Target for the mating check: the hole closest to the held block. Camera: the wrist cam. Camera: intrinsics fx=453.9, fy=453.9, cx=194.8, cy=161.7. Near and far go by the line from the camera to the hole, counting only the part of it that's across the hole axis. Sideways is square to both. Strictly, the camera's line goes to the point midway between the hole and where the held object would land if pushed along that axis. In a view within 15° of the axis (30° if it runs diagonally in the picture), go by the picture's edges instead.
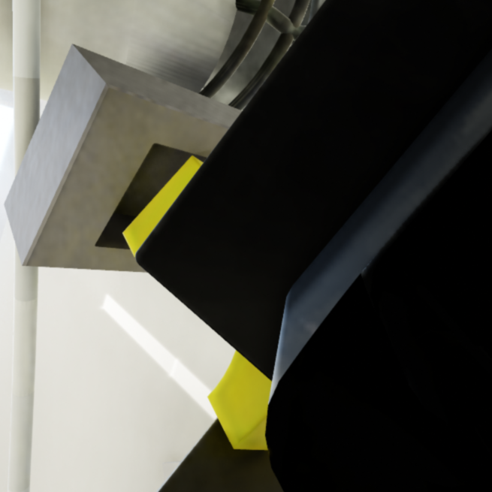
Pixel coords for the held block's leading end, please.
[193, 213]
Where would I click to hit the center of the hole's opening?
[176, 205]
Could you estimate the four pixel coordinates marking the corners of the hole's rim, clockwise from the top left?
[149, 141], [250, 169], [198, 255], [95, 246]
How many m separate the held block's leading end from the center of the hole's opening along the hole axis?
0.001 m
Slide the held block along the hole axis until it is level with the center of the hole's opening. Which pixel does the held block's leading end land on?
[191, 211]
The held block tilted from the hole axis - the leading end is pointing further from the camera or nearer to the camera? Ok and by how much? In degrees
3° further
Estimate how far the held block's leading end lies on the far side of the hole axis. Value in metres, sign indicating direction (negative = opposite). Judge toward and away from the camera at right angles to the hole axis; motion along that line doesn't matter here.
0.005
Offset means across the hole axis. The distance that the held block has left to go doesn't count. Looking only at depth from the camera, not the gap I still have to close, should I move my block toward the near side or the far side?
Toward the near side.
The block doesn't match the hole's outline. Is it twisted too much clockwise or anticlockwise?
clockwise
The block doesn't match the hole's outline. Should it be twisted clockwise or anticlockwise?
anticlockwise
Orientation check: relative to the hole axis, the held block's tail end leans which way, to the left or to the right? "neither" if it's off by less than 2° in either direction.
neither
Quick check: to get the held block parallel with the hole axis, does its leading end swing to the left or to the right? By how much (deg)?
1° left
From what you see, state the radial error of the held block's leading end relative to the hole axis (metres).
0.006
